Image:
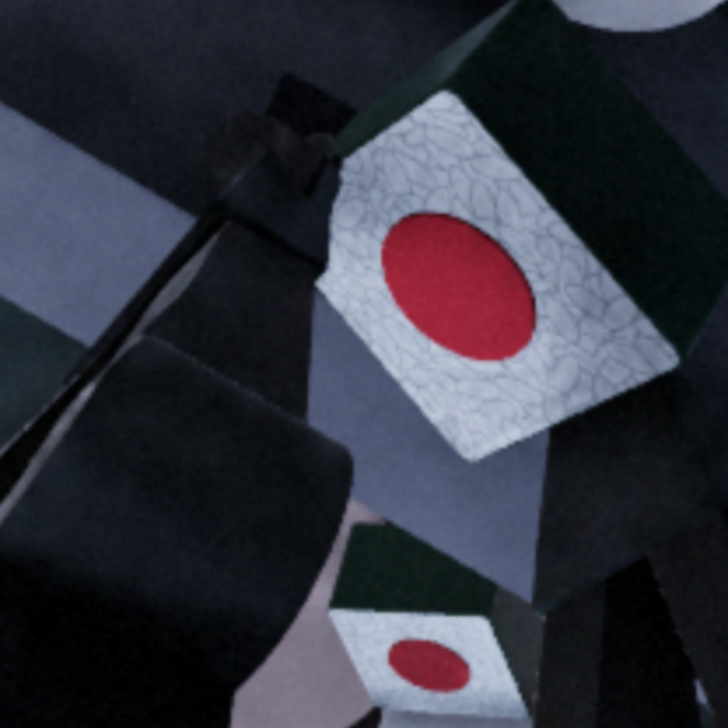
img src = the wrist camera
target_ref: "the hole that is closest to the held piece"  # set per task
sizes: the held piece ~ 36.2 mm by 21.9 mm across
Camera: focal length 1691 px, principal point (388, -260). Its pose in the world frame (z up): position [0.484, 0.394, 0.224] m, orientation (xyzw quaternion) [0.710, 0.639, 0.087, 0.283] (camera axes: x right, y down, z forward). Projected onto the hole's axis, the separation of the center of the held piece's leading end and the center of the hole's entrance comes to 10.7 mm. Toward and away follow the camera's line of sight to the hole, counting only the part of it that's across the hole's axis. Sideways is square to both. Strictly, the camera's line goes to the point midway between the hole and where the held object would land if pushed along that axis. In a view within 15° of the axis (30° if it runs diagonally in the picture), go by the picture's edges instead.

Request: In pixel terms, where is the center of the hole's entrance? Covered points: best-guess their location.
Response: (382, 200)
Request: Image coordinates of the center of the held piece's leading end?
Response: (407, 284)
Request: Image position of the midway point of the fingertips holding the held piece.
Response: (445, 266)
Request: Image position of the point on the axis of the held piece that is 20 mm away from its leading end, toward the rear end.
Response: (511, 221)
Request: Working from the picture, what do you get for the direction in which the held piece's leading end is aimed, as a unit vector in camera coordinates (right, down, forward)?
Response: [-0.56, 0.54, 0.62]
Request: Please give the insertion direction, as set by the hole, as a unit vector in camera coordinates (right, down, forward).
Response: [-0.48, 0.68, 0.56]
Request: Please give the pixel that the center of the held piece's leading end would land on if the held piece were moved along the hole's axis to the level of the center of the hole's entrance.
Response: (364, 328)
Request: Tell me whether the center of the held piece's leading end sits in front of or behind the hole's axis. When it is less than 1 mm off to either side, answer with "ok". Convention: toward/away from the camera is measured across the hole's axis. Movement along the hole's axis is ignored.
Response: In front
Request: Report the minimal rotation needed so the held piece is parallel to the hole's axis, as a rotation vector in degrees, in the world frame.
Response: [-4, -4, 8]
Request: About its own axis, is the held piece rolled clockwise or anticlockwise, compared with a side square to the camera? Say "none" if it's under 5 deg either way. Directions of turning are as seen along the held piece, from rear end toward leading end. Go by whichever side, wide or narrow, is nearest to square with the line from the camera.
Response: Anticlockwise
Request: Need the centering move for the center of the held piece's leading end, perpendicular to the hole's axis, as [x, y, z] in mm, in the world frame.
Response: [-1.8, -2.2, -18.9]
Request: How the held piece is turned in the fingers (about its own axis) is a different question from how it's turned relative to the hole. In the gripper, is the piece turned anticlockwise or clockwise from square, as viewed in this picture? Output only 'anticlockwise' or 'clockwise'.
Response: clockwise
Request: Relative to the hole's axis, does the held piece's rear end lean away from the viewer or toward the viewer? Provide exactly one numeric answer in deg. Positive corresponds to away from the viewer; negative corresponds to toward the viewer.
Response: -3
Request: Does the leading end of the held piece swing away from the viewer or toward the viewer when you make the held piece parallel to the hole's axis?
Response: Toward
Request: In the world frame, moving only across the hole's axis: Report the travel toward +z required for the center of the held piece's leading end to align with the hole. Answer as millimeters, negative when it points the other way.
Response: -18.9
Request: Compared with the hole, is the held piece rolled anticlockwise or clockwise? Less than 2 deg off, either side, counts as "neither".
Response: Clockwise
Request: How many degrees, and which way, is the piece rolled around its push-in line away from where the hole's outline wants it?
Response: 17° clockwise.
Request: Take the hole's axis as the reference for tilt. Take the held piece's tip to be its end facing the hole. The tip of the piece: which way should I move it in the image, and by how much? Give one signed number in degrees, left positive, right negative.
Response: -9°
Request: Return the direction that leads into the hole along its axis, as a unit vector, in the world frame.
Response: [0.77, -0.64, 0.00]
